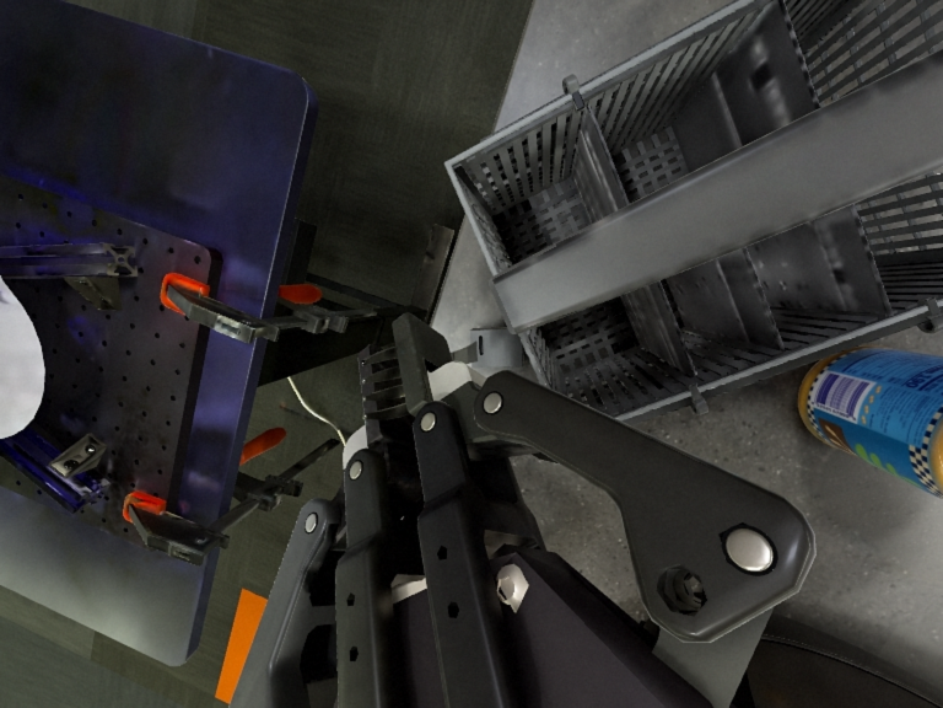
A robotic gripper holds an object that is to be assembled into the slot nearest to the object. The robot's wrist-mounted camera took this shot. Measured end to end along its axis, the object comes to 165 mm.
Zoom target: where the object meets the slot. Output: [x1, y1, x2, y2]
[400, 280, 530, 410]
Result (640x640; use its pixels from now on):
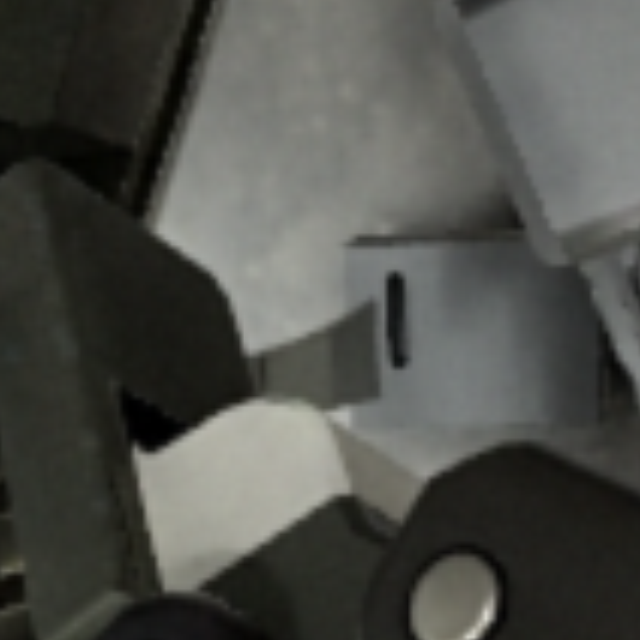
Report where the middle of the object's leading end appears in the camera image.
(373, 350)
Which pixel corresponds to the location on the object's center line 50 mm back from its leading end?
(300, 372)
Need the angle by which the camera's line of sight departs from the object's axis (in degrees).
10°
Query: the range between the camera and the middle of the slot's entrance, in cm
28.8 cm
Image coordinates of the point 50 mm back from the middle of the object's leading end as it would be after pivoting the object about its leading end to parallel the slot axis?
(311, 413)
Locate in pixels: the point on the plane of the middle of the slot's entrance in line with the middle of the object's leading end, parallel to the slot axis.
(399, 323)
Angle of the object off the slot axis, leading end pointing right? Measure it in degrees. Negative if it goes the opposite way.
1
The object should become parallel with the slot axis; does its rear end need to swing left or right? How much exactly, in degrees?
right, 1°
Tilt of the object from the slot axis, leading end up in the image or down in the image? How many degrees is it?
down, 5°
